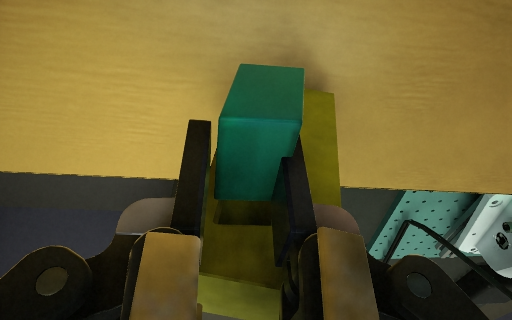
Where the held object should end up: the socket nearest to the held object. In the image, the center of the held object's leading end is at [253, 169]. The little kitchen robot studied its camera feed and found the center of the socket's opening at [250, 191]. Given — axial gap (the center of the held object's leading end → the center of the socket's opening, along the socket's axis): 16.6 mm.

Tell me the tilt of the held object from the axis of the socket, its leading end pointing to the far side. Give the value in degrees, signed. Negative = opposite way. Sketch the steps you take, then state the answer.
If it were straight, the held object would be seen about 42° from end-on
It's seen about 45° from end-on
Its tail end leans 45 - 42 = 3° to the far side, so its leading end points to the near side
=> -3

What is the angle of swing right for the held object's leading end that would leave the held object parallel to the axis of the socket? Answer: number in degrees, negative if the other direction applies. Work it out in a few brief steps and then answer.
Leading end at [253, 169]
30 mm back along its center line: [262, 99]
If it were straight, that would be at [263, 102]
The difference has a component of 1.4 px left
At about 3.35 px/mm, that's 1.4 / 3.35 = 0.4 mm
Its tail end leans asin(0.4 / 30) = 1° that way, so its leading end points right
=> -1

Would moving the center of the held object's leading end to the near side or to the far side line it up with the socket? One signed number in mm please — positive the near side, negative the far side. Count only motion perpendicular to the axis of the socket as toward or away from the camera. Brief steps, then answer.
Leading end at [253, 169], socket at [250, 191]
Gap along the axis ≈ 16.6 mm
Pushed straight in, it lands at [248, 196]
Its miss has a component of 5.2 px to the near side
Scale that way ≈ 1.95 px/mm
Offset = 5.2 / 1.95 = 2.7 mm
=> -2.7
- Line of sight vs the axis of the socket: 38 degrees
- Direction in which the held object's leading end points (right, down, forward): [-0.10, 0.72, 0.69]
